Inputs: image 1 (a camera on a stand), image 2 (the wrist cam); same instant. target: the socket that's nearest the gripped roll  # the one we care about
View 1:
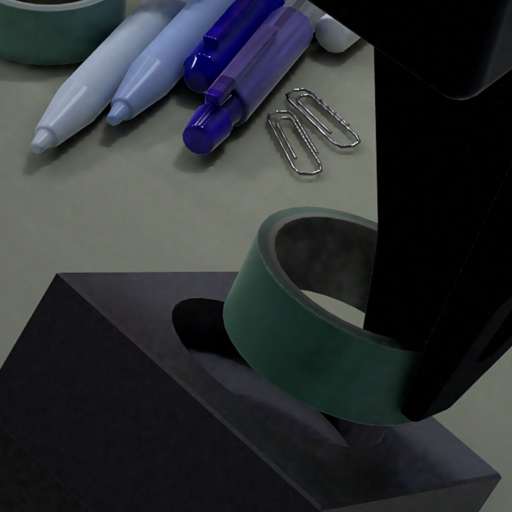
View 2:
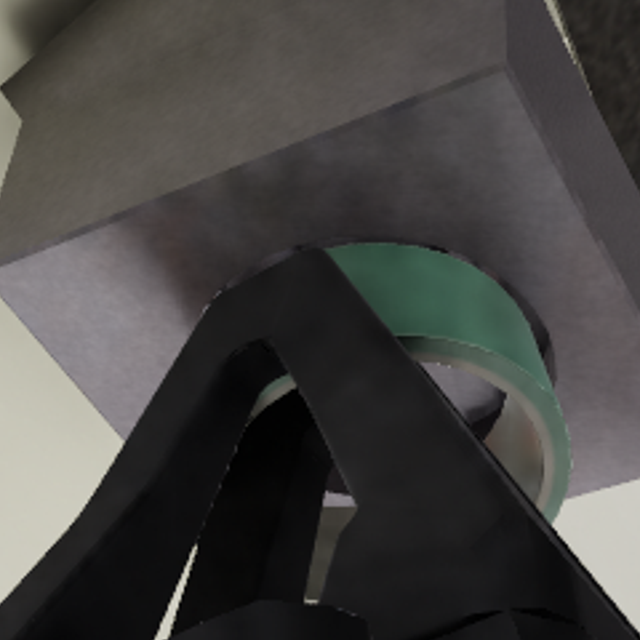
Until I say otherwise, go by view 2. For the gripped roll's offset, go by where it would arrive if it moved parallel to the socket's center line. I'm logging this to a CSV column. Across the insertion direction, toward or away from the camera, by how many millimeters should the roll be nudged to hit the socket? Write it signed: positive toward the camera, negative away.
-8.1
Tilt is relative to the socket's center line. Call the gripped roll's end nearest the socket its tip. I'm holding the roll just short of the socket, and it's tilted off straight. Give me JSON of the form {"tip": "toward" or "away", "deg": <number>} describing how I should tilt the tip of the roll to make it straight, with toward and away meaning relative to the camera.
{"tip": "toward", "deg": 6}
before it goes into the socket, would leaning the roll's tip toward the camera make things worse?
no
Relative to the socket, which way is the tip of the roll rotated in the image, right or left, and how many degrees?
Left, 11 degrees
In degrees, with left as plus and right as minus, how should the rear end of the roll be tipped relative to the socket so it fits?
+11°
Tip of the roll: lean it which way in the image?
Right
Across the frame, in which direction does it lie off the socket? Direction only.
left
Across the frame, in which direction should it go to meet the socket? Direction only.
right
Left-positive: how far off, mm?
1.5 mm
